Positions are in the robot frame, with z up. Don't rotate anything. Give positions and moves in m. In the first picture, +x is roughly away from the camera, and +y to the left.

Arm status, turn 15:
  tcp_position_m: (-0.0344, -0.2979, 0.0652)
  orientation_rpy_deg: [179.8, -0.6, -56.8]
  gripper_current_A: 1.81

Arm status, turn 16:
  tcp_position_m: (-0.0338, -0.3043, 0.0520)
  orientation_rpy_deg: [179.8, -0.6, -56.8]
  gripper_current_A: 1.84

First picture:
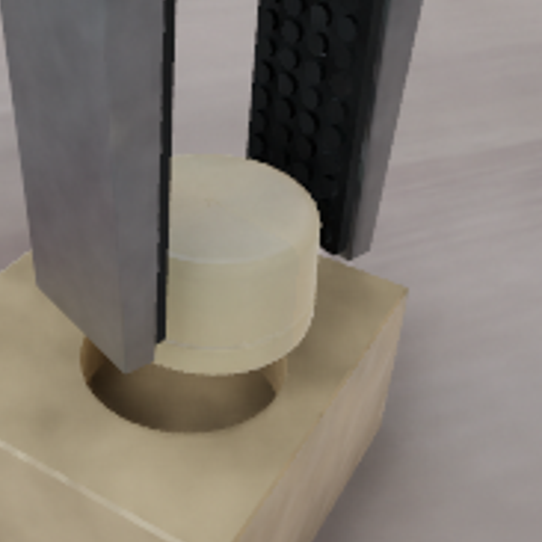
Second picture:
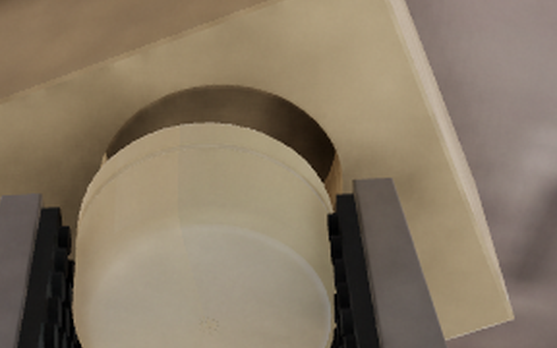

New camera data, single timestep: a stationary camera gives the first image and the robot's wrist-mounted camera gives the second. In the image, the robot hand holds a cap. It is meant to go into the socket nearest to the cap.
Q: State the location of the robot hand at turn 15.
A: (-0.0344, -0.2979, 0.0652)

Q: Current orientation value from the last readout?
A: [179.8, -0.6, -56.8]

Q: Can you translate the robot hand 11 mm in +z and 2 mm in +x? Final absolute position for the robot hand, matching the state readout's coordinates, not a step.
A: (-0.0318, -0.3043, 0.0630)

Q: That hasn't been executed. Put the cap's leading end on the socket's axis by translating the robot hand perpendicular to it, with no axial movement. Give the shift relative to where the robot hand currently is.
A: (0.0012, 0.0028, 0.0000)
